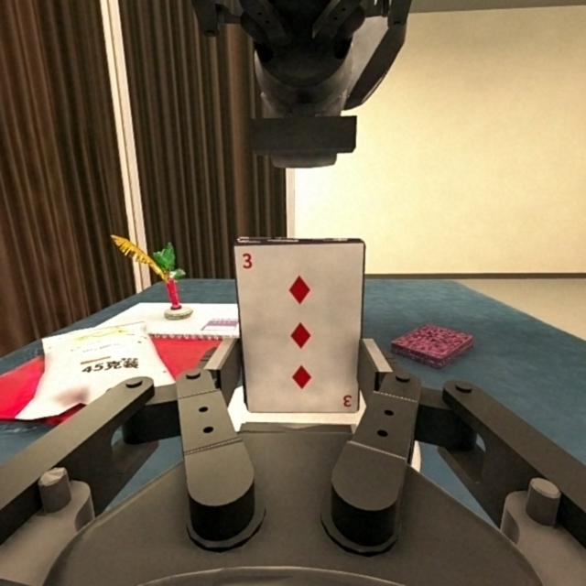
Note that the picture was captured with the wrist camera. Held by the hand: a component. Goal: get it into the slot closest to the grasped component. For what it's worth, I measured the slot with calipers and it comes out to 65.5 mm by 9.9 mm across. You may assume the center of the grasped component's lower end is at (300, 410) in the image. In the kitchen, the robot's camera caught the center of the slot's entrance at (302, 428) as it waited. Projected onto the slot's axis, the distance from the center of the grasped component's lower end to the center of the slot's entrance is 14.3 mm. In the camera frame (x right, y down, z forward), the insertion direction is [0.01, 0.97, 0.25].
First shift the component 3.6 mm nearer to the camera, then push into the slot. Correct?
No. That move goes the wrong way. Tilt the component's top 3° further from the camera, pivoting on its lower end. Move the component 3.6 mm further from the camera. Then push it straight in.
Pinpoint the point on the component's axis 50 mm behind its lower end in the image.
(300, 323)
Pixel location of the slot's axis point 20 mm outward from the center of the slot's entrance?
(301, 396)
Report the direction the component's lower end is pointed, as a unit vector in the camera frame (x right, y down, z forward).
[0.02, 0.96, 0.29]
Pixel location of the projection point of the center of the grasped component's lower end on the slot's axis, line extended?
(301, 406)
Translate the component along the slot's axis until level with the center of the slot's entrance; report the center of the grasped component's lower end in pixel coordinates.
(301, 432)
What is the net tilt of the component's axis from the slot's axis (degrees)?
3°
